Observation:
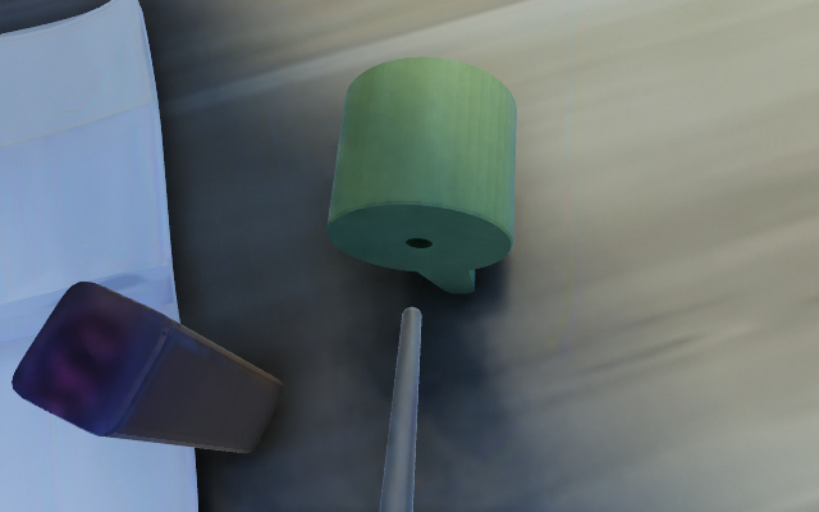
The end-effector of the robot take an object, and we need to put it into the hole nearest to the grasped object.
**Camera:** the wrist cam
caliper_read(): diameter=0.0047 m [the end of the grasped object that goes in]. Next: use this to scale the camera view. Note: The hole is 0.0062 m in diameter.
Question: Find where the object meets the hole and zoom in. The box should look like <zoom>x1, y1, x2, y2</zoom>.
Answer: <zoom>270, 140, 560, 430</zoom>
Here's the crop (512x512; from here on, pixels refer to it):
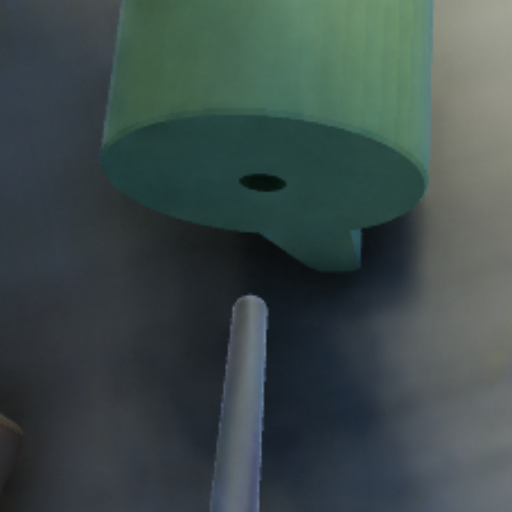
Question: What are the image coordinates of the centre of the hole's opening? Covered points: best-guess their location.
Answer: x=262, y=182
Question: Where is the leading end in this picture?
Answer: x=251, y=297
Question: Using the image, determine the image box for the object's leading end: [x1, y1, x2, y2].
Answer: [234, 290, 268, 304]
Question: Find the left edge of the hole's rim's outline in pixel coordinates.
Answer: x=239, y=181
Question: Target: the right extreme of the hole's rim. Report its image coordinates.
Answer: x=286, y=184
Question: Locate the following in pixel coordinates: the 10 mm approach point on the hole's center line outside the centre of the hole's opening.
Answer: x=256, y=255
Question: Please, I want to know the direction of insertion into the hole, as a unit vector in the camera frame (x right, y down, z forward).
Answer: [0.08, -0.94, 0.34]
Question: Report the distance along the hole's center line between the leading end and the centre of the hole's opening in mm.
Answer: 18.0 mm
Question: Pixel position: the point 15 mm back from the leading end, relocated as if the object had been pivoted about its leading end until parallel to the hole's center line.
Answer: x=240, y=426
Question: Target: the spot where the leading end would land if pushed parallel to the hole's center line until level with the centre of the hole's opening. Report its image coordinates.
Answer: x=263, y=155
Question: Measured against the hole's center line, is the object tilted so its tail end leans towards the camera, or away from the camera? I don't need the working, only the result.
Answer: towards
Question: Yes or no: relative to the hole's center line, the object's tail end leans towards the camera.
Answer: yes
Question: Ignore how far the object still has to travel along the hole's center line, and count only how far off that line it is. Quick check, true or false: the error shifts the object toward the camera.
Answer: True
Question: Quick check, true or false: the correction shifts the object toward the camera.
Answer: False
